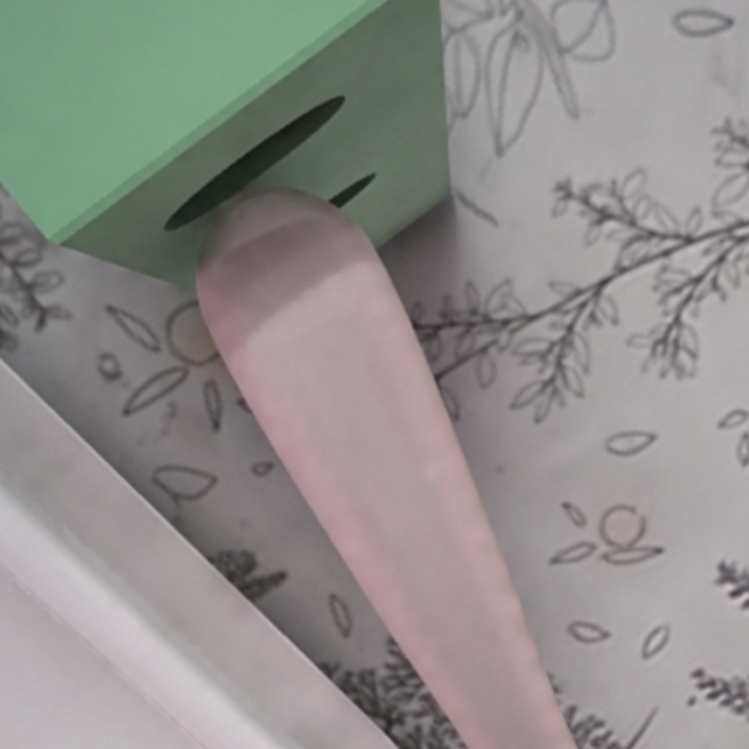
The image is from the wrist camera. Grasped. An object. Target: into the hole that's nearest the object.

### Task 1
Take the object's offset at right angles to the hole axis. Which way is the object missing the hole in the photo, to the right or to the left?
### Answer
It's missing it to the left.
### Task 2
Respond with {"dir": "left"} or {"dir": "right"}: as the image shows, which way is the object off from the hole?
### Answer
{"dir": "left"}
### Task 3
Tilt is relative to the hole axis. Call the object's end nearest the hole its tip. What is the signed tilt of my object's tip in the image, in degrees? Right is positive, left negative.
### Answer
11°
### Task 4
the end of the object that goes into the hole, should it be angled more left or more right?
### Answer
left
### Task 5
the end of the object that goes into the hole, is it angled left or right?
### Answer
right
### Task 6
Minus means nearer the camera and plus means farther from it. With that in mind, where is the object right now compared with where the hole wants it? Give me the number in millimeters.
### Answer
+3 mm
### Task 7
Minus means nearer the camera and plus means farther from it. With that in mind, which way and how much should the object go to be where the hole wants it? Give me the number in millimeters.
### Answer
-3 mm
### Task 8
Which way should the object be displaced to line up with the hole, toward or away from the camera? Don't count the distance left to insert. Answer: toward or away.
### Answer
toward
